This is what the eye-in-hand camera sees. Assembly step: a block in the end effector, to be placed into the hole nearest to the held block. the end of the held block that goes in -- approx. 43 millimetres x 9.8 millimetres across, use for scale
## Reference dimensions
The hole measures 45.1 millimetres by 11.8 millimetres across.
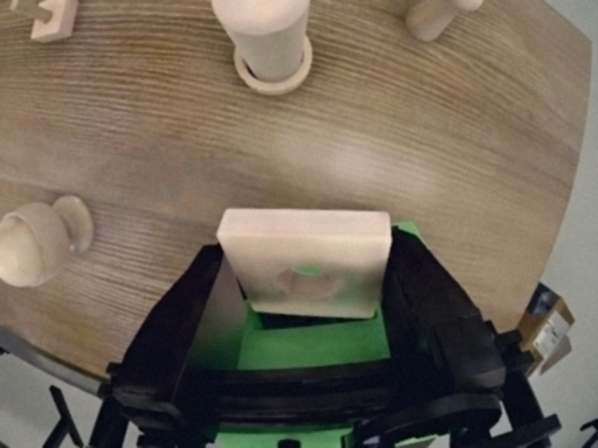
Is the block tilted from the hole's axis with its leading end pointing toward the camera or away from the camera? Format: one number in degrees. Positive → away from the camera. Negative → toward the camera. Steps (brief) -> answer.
If it were straight, the block would be seen about 42° from end-on
It's seen about 27° from end-on
Its back end leans 42 - 27 = 15° toward the camera, so its leading end points away from the camera
Final answer: 15
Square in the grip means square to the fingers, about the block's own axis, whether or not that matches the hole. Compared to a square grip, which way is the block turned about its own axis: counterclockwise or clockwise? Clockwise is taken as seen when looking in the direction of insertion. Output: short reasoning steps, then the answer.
Across its leading end, its midline runs from [255, 300] to [373, 307]
Square in the fingers, that would run from [254, 309] to [372, 298]
So it's rolled about 10° clockwise
Final answer: Clockwise
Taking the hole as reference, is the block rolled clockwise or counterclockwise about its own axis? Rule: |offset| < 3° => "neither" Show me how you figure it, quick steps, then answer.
Across its leading end, its midline runs from [255, 300] to [373, 307]
Matched to the hole, that would run from [254, 309] to [372, 297]
So it's rolled about 10° clockwise
Final answer: Clockwise
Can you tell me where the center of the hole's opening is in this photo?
[314, 313]
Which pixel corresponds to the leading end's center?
[313, 304]
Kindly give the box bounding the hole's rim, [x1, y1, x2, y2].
[252, 294, 378, 330]
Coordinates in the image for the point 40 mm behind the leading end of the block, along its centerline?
[302, 233]
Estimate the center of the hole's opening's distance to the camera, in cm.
11.3 cm
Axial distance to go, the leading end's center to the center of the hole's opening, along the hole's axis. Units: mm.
4.4 mm
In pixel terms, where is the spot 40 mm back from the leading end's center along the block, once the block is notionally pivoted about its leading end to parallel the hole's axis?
[301, 206]
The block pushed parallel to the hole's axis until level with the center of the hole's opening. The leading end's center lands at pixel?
[314, 312]
